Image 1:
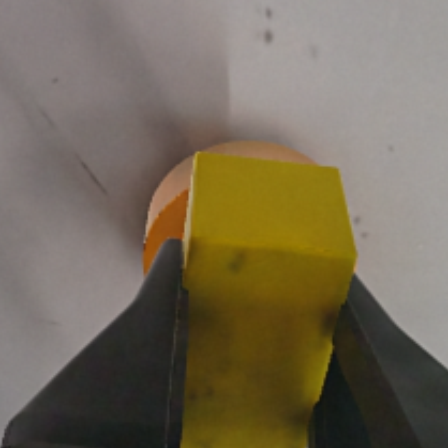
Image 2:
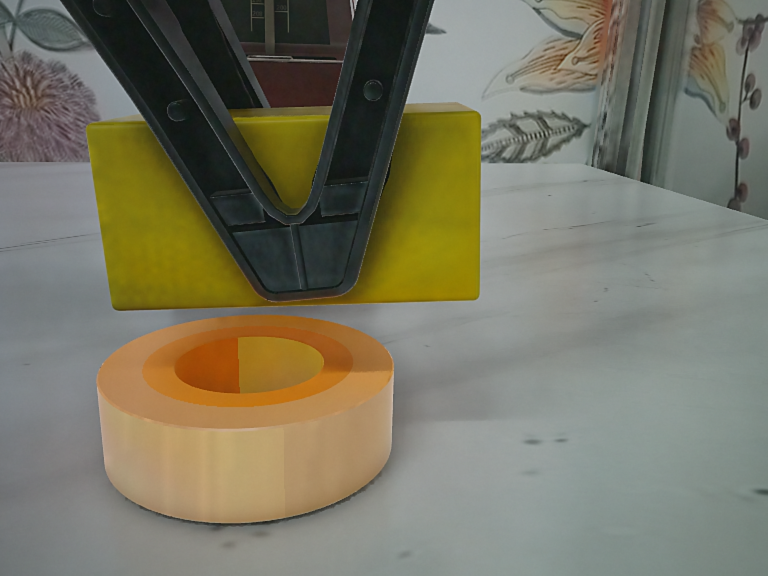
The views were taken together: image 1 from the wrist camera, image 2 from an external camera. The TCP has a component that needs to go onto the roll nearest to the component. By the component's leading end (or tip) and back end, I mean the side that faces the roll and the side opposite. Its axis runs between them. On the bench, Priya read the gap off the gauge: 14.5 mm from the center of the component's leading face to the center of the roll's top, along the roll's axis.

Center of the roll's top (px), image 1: x=249, y=264
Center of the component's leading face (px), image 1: x=247, y=267
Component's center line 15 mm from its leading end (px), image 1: x=248, y=313
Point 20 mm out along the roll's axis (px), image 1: x=251, y=318
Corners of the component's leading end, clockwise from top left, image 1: x=195, y=148, x=340, y=165, x=292, y=368, x=167, y=354
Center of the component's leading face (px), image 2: x=305, y=280
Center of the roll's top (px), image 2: x=250, y=360
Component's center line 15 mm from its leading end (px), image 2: x=299, y=195
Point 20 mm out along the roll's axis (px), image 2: x=247, y=251
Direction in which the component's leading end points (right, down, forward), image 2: [0.03, 0.96, 0.29]
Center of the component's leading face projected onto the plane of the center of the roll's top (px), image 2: x=305, y=357
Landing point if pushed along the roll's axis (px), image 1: x=245, y=230
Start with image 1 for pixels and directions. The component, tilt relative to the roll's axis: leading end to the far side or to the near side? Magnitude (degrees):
3° to the near side
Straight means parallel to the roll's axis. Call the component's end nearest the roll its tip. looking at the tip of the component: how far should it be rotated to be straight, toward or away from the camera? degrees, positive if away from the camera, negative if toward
+3°
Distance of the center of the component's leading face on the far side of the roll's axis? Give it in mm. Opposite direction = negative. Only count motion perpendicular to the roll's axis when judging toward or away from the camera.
-9.8
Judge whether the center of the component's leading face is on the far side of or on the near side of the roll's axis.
Near side
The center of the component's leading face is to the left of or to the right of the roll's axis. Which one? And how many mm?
0.4 mm left
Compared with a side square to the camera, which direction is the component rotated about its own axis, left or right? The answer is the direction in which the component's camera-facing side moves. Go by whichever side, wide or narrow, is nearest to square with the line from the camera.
Right
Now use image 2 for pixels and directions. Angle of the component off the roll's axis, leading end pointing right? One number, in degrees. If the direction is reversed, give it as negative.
3
